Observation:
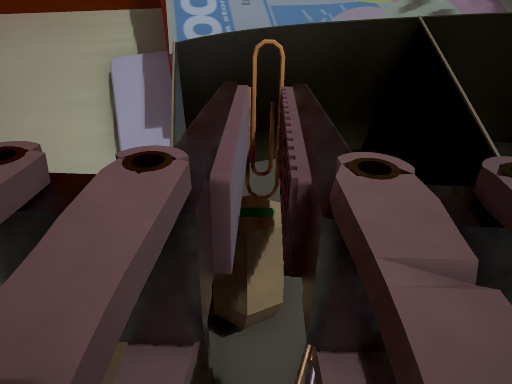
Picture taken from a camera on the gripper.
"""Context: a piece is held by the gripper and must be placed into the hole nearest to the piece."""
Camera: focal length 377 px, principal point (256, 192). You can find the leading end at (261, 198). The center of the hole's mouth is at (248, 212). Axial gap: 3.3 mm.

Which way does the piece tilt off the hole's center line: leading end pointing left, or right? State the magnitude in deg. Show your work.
Leading end at (261, 198)
30 mm back along its center line: (264, 104)
If it were straight, that would be at (263, 103)
The difference has a component of 1.3 px right
At about 3.49 px/mm, that's 1.3 / 3.49 = 0.4 mm
Its rear end leans asin(0.4 / 30) = 1° that way, so its leading end points left
=> left, 1°

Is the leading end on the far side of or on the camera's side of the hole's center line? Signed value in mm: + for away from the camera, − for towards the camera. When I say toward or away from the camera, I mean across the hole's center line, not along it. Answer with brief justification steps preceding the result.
Leading end at (261, 198), hole at (248, 212)
Gap along the axis ≈ 3.3 mm
Pushed straight in, it lands at (261, 208)
Its miss has a component of 3.9 px away from the camera
Scale that way ≈ 1.42 px/mm
Offset = 3.9 / 1.42 = 2.7 mm
=> 2.7

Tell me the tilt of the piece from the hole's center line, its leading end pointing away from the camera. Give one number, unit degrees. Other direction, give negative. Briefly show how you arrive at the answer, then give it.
Leading end at (261, 198)
30 mm back along its center line: (264, 104)
If it were straight, that would be at (263, 103)
The difference has a component of 0.0 px towards the camera
At about 0.69 px/mm, that's 0.0 / 0.69 = 0.0 mm
Its rear end leans asin(0.0 / 30) = 0° that way
=> 0
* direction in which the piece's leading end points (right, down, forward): [-0.02, 0.91, 0.41]
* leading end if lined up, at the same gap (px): (248, 202)
